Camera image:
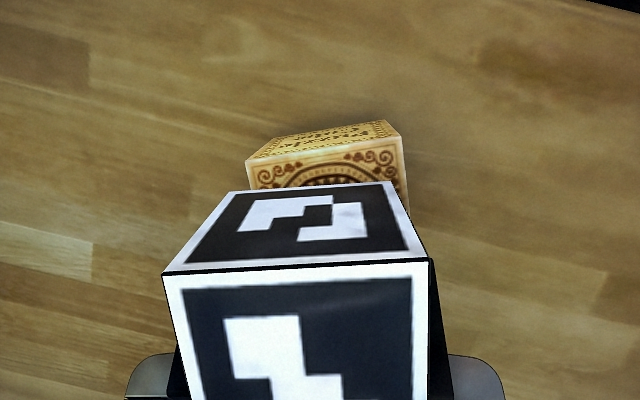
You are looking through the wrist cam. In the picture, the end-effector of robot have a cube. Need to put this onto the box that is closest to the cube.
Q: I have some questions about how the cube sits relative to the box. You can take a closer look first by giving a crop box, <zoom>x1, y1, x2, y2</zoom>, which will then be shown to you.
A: <zoom>60, 10, 450, 400</zoom>
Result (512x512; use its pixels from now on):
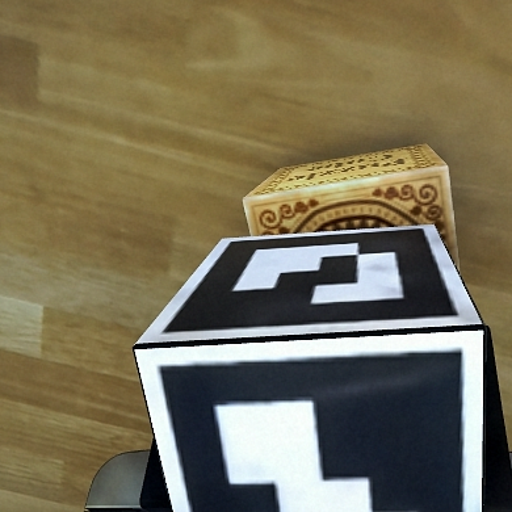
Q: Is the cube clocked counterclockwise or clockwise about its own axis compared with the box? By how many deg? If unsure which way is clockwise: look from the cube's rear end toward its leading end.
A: clockwise, 5.3°
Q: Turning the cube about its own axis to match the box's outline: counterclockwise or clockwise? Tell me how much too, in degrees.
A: counterclockwise, 5.3°
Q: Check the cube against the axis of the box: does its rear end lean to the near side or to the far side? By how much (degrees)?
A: far side, 1.7°
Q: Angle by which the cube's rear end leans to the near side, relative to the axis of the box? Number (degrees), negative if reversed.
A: -1.7
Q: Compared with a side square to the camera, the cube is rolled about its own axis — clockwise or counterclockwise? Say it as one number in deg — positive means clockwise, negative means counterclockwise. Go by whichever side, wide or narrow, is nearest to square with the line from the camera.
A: -9.6
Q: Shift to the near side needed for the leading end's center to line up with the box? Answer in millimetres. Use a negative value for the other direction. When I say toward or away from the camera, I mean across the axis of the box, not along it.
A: 10.0
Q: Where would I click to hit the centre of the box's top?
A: (359, 280)
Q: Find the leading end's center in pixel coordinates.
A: (336, 327)
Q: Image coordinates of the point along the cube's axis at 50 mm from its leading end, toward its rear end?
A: (323, 457)
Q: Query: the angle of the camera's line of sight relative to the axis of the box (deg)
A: 20.6°
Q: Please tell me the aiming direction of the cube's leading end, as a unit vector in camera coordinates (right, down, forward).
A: [0.03, -0.33, 0.94]
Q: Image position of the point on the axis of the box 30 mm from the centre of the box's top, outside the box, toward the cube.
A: (355, 325)
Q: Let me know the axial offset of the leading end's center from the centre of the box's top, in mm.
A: 12.2 mm
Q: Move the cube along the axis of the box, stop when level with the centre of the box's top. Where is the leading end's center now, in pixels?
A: (339, 309)
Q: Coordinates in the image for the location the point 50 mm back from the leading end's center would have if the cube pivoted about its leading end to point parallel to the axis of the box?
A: (315, 450)
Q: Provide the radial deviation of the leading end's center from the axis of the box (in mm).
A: 11.1 mm
